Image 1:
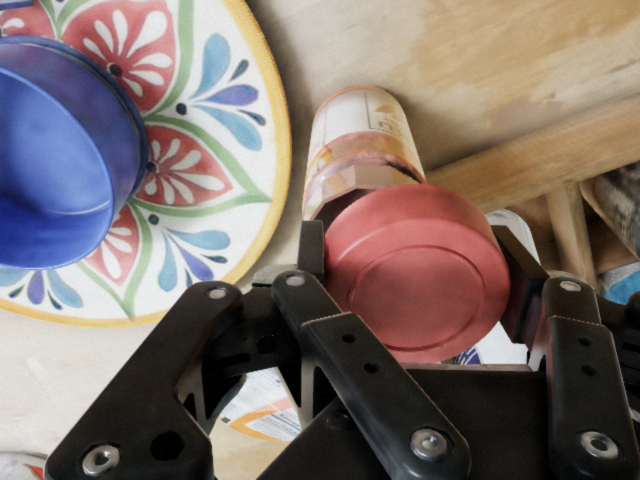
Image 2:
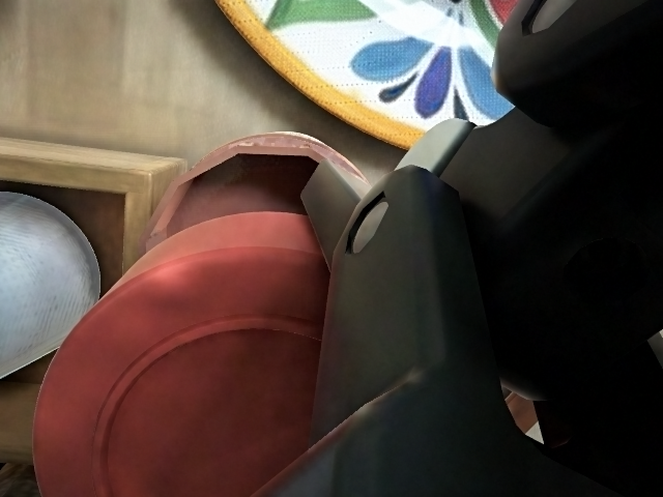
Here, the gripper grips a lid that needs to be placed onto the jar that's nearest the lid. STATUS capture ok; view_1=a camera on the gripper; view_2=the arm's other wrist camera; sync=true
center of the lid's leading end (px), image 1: [405, 262]
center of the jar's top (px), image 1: [369, 245]
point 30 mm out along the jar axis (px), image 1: [376, 298]
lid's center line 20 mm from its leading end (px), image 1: [415, 302]
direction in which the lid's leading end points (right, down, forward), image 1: [0.00, -0.55, 0.84]
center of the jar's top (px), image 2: [271, 278]
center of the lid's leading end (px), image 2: [272, 388]
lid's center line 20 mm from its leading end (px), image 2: [261, 471]
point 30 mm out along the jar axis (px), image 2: [259, 343]
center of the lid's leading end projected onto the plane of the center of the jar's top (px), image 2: [277, 337]
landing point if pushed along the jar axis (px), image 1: [398, 229]
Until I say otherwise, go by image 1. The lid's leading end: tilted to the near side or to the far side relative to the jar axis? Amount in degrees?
0°
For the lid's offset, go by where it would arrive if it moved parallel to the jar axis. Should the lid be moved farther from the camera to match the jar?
Yes
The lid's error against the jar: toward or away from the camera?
Toward
